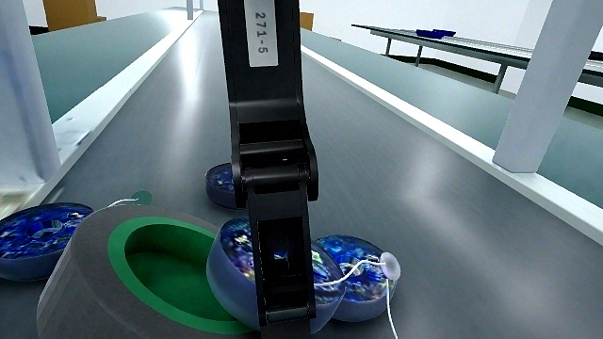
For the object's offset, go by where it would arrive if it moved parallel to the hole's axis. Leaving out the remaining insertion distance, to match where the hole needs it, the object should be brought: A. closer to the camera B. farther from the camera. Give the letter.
A
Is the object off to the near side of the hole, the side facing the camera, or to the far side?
far
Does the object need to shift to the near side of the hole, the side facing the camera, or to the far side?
near
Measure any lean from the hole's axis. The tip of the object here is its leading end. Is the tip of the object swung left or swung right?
It's swung right.
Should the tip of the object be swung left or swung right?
It should be swung left.
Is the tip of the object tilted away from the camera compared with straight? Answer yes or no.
yes
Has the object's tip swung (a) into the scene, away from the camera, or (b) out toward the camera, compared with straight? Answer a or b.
a
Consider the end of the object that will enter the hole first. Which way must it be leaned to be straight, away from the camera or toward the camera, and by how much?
Toward the camera, 7°
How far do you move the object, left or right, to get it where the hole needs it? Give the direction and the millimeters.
32.9 mm left
